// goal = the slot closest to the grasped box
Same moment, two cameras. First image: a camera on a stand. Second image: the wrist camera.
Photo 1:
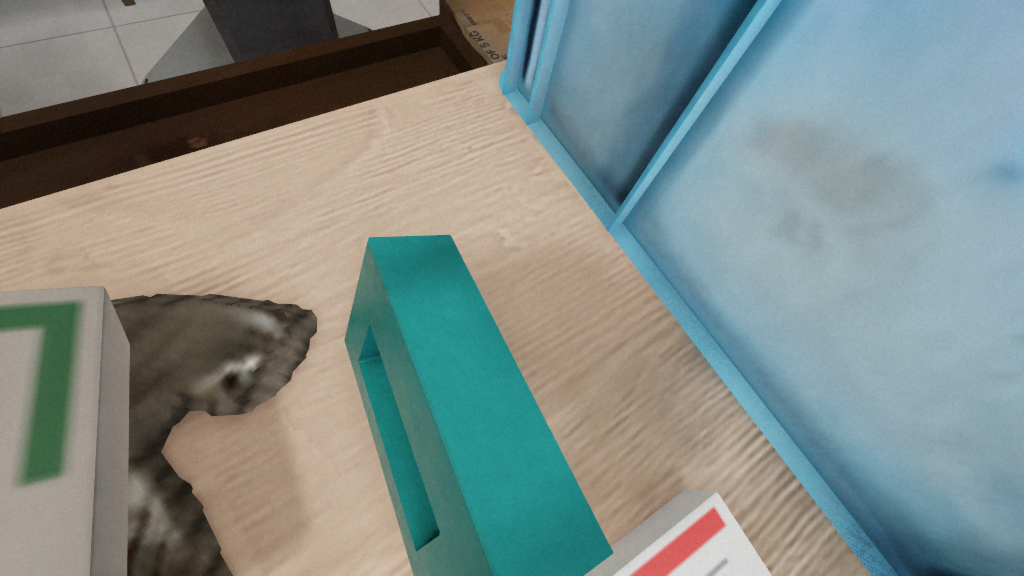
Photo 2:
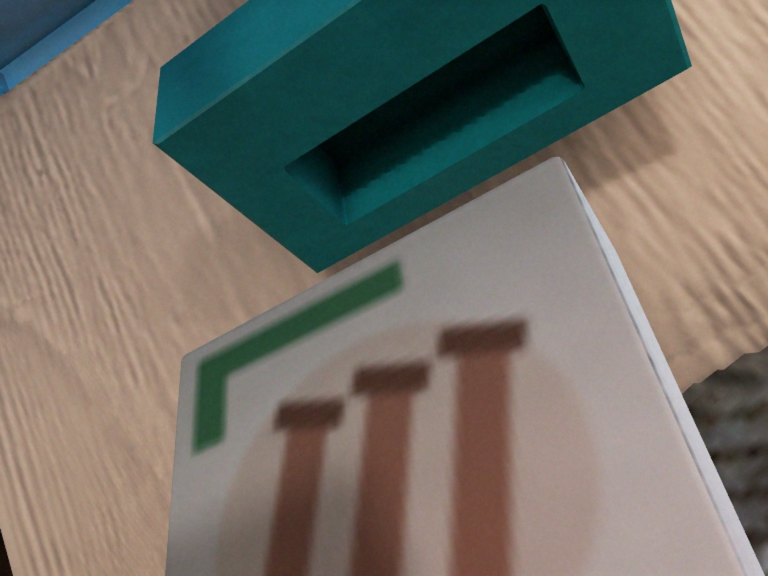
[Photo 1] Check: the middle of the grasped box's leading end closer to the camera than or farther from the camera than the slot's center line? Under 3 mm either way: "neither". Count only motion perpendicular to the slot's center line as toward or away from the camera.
Closer

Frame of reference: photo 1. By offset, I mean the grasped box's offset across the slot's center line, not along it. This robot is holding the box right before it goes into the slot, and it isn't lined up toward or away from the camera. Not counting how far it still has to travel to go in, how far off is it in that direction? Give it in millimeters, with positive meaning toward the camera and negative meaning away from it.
+18.5 mm

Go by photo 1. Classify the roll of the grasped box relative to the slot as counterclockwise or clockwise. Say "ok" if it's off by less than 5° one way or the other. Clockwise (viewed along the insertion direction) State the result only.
ok

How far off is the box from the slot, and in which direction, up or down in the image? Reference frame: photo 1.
15.1 mm up

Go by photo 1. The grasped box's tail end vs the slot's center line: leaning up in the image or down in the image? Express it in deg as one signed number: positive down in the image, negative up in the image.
0
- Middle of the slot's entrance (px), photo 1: (391, 431)
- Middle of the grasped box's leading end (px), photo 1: (115, 446)
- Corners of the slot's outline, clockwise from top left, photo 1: (369, 323), (440, 534), (416, 552), (358, 361)
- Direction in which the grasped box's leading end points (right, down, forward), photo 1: [0.80, -0.10, 0.59]
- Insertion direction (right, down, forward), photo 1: [0.80, -0.11, 0.59]
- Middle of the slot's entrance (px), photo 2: (431, 128)
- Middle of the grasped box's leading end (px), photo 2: (391, 303)
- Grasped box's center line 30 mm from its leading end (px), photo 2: (423, 483)
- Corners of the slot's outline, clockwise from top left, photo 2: (281, 168), (544, 1), (586, 88), (345, 226)
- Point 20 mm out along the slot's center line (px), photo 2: (448, 187)
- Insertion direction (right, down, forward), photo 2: [-0.14, -0.77, 0.62]
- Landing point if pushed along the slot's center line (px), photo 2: (348, 80)
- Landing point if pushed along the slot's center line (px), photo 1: (399, 377)

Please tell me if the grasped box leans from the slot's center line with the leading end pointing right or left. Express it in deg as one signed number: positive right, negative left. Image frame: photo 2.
0

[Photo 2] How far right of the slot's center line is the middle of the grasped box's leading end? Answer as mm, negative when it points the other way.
-15.3
